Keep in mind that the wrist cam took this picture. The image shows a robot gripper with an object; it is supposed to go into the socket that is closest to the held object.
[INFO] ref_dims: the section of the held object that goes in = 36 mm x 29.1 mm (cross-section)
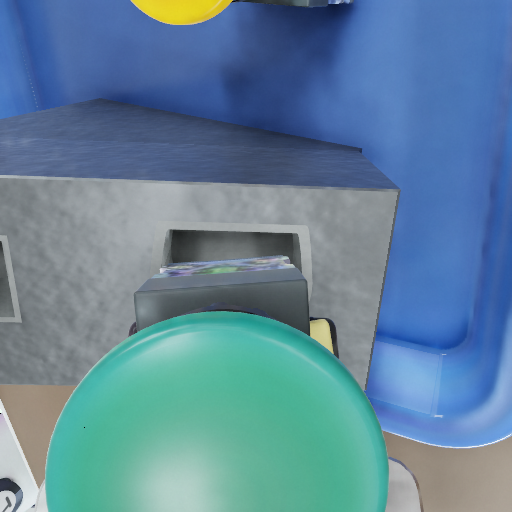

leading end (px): [229, 311]
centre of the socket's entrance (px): [231, 286]
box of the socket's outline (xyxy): [157, 228, 307, 337]
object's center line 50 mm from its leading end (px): [225, 388]
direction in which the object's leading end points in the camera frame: [-0.04, -0.14, 0.99]
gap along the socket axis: 11 mm
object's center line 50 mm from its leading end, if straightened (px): [225, 460]
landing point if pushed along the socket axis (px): [230, 292]

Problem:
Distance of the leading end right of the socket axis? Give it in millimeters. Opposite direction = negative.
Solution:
0

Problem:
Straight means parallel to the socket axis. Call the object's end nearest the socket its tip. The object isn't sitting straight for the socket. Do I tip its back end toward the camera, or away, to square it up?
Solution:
Away

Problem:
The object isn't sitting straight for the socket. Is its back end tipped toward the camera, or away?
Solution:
Toward

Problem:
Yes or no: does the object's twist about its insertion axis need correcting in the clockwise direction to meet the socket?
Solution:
Yes

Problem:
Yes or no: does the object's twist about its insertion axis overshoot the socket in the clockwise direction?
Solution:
No

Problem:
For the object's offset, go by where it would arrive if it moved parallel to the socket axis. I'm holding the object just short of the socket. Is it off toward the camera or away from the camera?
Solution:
It's off away from the camera.

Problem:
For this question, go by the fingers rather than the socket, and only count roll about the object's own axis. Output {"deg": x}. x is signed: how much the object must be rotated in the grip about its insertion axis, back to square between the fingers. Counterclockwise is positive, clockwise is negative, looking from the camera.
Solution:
{"deg": -4}

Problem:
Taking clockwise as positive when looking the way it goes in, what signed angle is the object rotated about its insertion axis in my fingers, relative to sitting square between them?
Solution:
-4°
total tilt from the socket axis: 16 degrees
